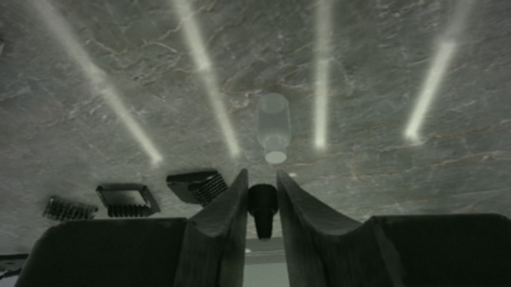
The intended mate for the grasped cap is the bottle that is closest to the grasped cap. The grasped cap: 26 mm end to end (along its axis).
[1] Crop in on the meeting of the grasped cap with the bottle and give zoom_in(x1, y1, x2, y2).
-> zoom_in(170, 130, 310, 270)
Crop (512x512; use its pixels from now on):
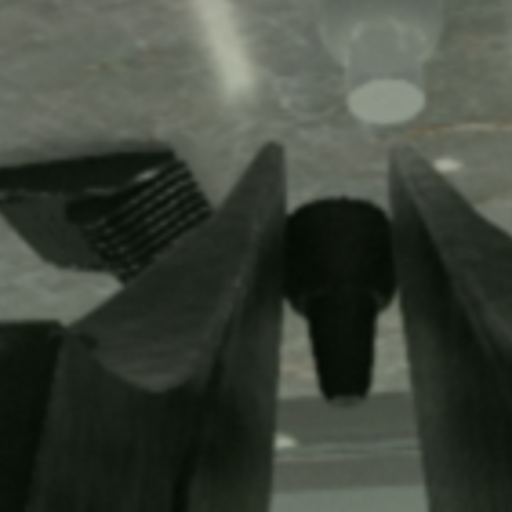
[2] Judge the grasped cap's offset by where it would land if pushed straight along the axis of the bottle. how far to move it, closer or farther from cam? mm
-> closer, 3.0 mm
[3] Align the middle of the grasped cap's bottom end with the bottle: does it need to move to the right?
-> Yes
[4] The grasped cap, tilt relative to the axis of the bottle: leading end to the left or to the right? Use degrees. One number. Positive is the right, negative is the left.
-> -1.7
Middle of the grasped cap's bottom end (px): x=336, y=224
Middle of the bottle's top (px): x=386, y=102
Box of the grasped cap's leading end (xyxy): [283, 196, 390, 250]
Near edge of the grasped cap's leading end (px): x=334, y=196
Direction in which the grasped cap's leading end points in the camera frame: [-0.03, -0.77, 0.64]
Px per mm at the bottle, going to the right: 6.6
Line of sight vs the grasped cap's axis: 60.3°
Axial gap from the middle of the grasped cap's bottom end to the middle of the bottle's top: 18.9 mm
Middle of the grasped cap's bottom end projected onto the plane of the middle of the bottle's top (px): x=334, y=115
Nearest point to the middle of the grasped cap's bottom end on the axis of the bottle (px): x=392, y=212
